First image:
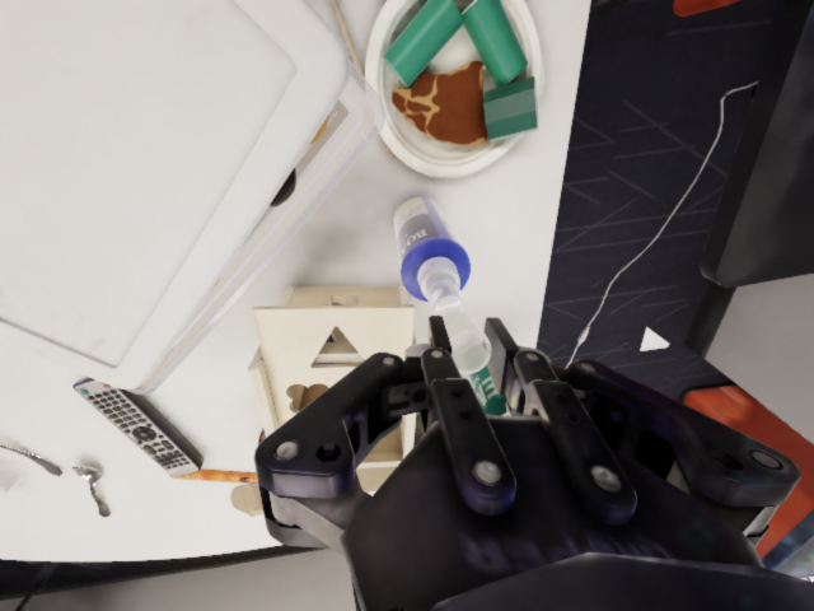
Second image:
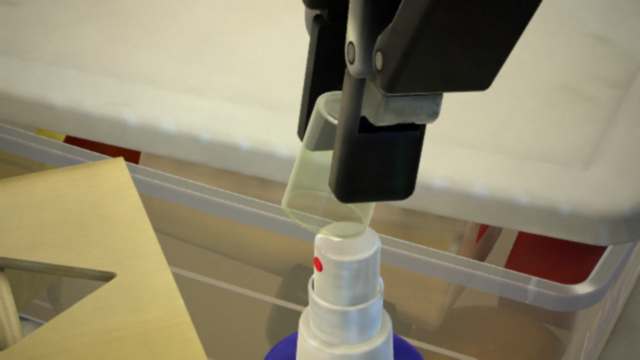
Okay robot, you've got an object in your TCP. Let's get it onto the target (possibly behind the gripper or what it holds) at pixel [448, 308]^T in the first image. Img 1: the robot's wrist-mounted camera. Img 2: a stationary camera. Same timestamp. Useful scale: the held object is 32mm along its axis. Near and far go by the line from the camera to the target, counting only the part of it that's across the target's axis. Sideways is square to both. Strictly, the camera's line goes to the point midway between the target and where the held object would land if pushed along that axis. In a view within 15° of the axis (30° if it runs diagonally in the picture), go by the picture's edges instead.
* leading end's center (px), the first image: (456, 332)
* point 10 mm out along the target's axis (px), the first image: (452, 318)
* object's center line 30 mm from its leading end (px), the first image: (467, 350)
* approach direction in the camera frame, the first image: [-0.08, -0.52, 0.85]
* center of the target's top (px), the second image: (347, 239)
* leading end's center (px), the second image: (324, 215)
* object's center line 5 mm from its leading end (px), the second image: (329, 199)
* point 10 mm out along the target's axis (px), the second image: (348, 210)
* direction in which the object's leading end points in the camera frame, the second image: [-0.28, 0.86, 0.44]
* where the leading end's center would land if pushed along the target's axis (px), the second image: (324, 251)
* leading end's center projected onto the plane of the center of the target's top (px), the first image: (452, 319)
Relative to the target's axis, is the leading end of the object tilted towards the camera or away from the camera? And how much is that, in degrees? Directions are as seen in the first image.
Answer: away, 18°
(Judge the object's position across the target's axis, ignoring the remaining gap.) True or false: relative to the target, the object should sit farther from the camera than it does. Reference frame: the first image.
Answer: False
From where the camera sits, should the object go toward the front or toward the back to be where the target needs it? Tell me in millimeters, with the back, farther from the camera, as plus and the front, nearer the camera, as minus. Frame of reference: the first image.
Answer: -8 mm
